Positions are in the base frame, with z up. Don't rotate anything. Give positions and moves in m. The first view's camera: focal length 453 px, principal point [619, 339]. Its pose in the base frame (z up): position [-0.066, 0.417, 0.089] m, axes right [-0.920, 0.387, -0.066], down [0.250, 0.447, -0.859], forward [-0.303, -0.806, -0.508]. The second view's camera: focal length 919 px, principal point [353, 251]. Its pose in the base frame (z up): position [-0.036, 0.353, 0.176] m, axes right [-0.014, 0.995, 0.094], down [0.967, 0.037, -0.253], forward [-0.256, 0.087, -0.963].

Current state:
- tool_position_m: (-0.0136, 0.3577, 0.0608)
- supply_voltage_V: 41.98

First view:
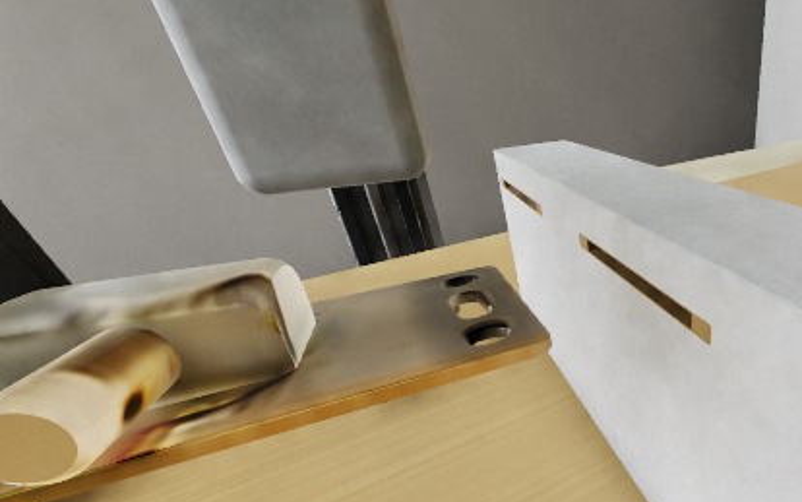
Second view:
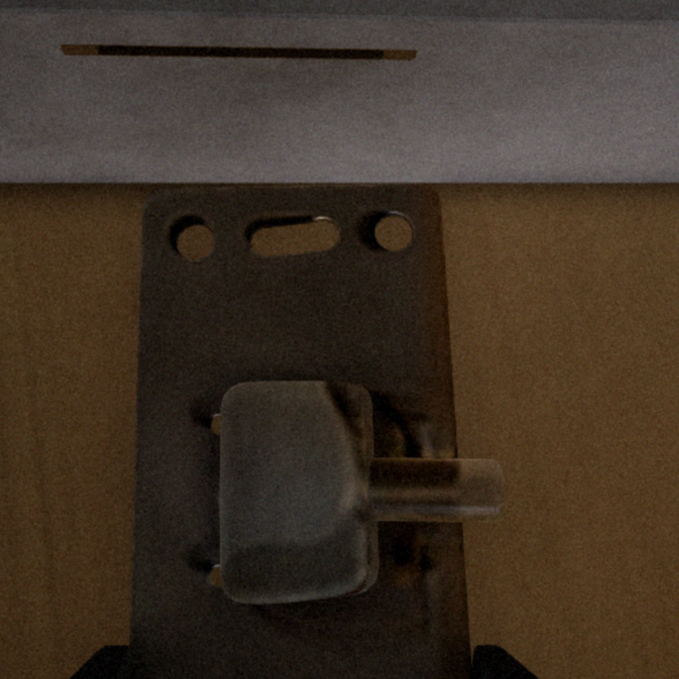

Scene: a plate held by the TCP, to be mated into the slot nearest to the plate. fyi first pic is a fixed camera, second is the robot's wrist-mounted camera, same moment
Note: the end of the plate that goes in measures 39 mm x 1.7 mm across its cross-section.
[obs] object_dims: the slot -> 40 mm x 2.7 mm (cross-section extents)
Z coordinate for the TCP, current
0.0608
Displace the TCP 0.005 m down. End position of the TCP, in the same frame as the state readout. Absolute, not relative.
(-0.0136, 0.3577, 0.0558)
